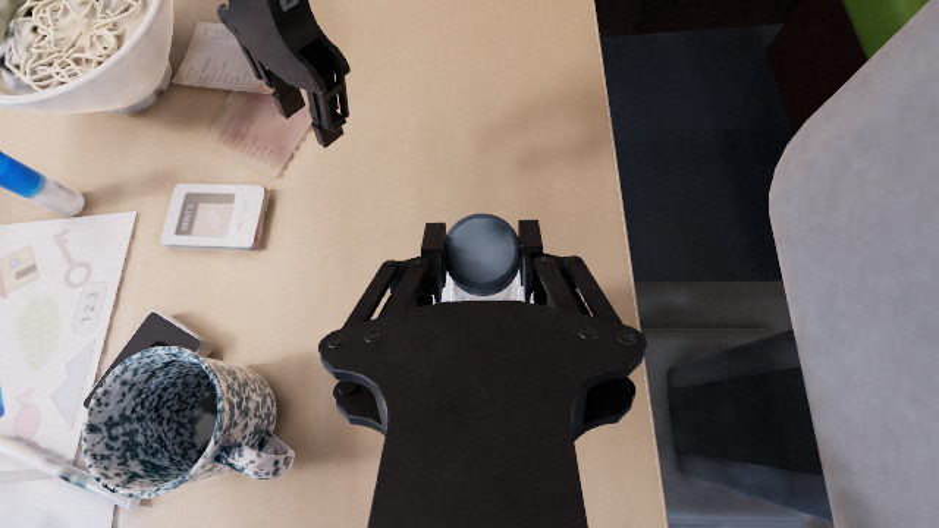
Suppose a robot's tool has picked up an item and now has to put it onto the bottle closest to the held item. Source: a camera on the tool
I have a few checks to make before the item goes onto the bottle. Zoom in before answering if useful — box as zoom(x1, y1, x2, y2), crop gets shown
zoom(420, 190, 590, 360)
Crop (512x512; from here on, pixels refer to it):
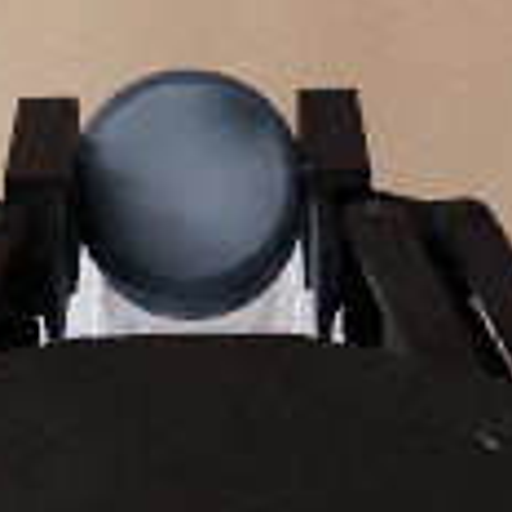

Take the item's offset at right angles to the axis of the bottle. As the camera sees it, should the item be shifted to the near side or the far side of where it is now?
the near side

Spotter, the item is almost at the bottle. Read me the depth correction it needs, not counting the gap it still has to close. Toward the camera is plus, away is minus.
+7.6 mm

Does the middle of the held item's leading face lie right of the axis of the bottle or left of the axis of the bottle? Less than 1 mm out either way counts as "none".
right

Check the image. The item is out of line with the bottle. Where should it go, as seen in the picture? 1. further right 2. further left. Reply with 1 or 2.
2

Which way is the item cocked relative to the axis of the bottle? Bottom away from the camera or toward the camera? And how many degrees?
away, 6°
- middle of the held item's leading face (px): (190, 210)
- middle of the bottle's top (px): (186, 277)
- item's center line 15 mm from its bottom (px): (186, 184)
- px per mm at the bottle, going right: 7.1
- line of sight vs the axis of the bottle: 16°
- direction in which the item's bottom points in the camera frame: [0.07, 0.21, 0.98]
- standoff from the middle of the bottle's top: 6.2 mm
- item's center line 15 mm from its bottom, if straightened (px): (186, 172)
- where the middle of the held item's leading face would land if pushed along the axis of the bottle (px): (192, 224)
